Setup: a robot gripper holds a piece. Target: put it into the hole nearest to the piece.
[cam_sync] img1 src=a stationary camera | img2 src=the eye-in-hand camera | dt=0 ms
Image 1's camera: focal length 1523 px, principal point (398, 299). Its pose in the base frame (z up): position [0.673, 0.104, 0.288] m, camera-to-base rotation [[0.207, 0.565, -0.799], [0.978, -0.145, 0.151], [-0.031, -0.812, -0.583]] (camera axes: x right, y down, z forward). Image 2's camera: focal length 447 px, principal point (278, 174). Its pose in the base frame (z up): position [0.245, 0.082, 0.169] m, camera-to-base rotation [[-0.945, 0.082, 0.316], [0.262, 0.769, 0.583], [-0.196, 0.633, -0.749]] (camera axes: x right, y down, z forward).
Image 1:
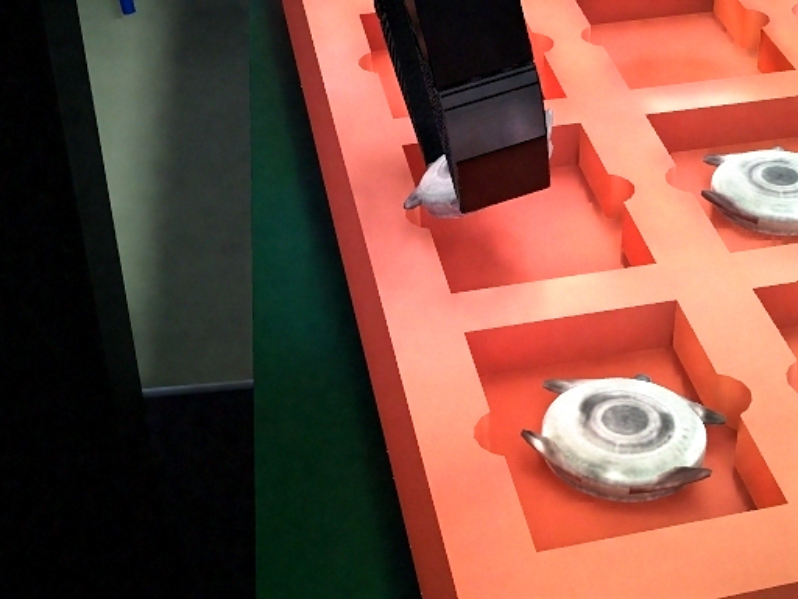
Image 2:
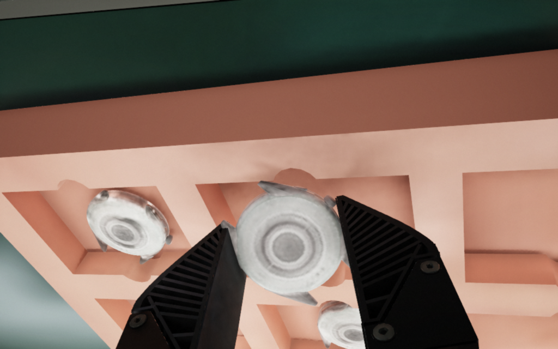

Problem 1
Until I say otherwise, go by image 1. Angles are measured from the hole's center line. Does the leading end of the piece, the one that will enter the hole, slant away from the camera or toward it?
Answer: toward
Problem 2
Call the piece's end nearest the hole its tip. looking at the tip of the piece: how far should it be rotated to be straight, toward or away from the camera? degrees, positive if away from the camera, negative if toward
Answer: +7°
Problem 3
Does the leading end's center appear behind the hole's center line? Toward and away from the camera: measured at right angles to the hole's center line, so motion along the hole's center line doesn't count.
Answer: No
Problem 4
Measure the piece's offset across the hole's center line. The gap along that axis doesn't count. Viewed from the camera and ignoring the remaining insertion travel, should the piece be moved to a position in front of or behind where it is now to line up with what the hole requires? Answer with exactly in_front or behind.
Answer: behind
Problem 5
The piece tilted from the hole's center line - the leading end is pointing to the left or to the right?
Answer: Right
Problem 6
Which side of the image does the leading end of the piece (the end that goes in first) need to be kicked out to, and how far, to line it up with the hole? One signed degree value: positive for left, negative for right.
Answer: 27°
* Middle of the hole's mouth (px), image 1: (521, 202)
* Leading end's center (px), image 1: (490, 181)
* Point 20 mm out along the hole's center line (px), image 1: (522, 145)
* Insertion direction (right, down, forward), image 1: [0.03, 0.81, 0.58]
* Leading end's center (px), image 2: (289, 237)
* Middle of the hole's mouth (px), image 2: (311, 233)
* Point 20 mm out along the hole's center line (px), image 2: (304, 271)
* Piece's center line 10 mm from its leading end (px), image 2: (288, 247)
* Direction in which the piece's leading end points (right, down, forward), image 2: [0.06, -0.23, 0.97]
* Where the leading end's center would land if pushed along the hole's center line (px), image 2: (294, 215)
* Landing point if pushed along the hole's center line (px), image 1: (490, 215)
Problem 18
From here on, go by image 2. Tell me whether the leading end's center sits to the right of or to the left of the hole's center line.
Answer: Left
